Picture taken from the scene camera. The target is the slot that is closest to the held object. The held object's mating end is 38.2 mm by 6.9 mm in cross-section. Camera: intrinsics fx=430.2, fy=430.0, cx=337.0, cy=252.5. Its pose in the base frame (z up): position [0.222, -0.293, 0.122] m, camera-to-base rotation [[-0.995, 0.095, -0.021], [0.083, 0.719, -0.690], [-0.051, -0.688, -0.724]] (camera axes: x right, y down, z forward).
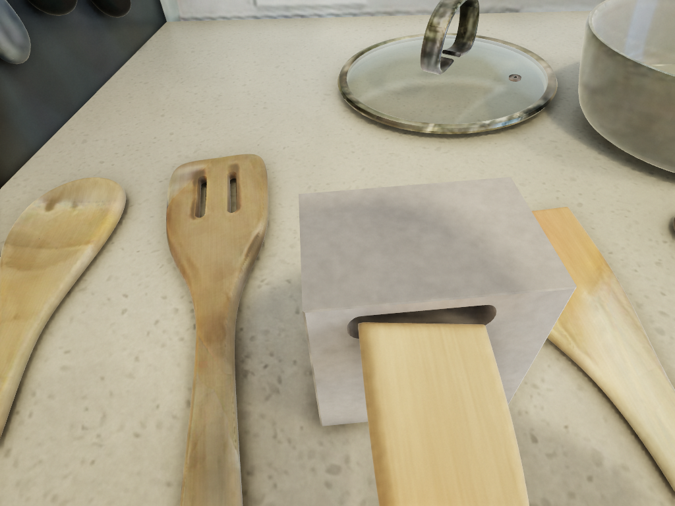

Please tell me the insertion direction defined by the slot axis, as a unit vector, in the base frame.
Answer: [0.00, -1.00, 0.00]
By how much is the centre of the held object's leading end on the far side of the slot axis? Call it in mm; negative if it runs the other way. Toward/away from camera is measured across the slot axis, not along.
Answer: 0
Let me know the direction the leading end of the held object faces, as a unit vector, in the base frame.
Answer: [-0.01, -0.99, 0.14]
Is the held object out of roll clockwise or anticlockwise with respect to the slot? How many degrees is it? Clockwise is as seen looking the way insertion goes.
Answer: 13° clockwise
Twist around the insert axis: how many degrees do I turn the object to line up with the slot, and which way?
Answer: 13°, counterclockwise
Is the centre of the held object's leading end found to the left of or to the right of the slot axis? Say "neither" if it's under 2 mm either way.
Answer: neither
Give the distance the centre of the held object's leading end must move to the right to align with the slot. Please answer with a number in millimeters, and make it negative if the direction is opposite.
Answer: 0
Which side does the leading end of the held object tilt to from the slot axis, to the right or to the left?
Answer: Right
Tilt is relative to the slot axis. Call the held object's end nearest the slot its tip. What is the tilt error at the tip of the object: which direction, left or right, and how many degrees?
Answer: Right, 2°
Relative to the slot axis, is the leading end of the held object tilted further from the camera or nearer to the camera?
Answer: Nearer
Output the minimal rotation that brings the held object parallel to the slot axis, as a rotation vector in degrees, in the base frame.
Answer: [8, 0, 0]
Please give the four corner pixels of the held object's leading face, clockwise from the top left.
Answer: (360, 318), (487, 321), (478, 329), (355, 327)
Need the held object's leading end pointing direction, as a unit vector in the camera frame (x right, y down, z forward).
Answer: [-0.08, -0.81, 0.58]
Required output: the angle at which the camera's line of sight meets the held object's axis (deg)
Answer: 66
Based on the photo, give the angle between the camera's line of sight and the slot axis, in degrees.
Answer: 57
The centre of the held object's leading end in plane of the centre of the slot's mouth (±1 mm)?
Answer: Yes
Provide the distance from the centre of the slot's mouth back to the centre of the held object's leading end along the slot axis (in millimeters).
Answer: 1
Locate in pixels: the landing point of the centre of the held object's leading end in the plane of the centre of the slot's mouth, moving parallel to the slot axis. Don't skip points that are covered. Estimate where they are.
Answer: (422, 322)
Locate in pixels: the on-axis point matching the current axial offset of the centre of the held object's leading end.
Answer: (422, 324)
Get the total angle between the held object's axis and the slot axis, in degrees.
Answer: 8
